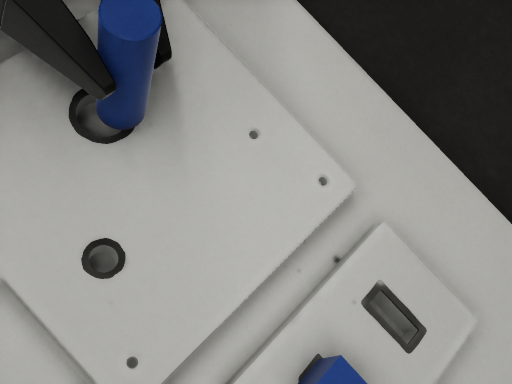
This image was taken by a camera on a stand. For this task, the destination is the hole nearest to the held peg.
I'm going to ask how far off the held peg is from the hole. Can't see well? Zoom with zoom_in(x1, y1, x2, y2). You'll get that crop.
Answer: zoom_in(0, 0, 200, 200)
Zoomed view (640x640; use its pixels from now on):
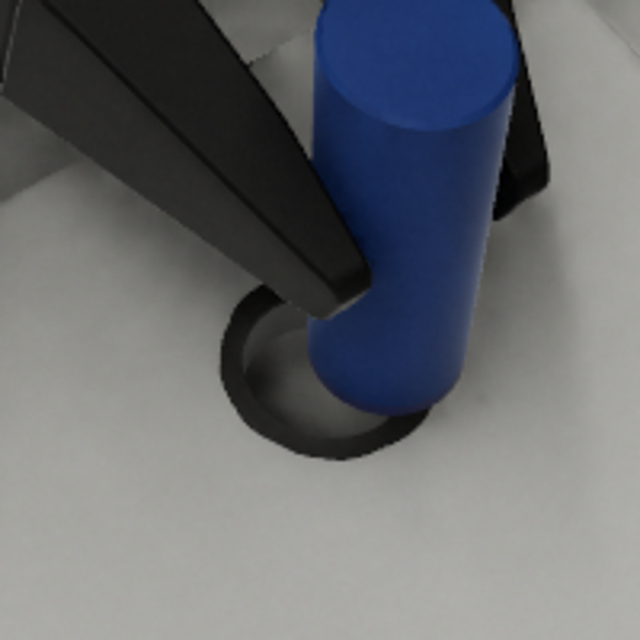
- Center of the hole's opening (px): (328, 363)
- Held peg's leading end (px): (387, 349)
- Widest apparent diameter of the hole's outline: 171 px
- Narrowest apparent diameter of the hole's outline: 145 px
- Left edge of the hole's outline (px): (242, 348)
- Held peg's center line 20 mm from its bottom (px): (398, 243)
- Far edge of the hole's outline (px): (340, 292)
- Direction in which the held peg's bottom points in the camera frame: [-0.27, 0.37, 0.89]
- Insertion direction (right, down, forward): [-0.30, 0.34, 0.89]
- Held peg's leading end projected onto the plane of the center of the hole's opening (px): (385, 355)
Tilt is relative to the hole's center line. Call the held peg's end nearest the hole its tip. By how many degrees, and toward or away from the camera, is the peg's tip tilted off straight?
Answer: 2 degrees, toward the camera.
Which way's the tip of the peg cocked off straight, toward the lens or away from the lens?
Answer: Toward
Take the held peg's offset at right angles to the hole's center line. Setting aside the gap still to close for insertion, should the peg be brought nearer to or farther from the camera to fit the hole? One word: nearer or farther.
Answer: nearer
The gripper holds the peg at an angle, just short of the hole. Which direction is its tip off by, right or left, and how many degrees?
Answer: Right, 2 degrees
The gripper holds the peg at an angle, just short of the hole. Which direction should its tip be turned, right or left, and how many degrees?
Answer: Left, 2 degrees
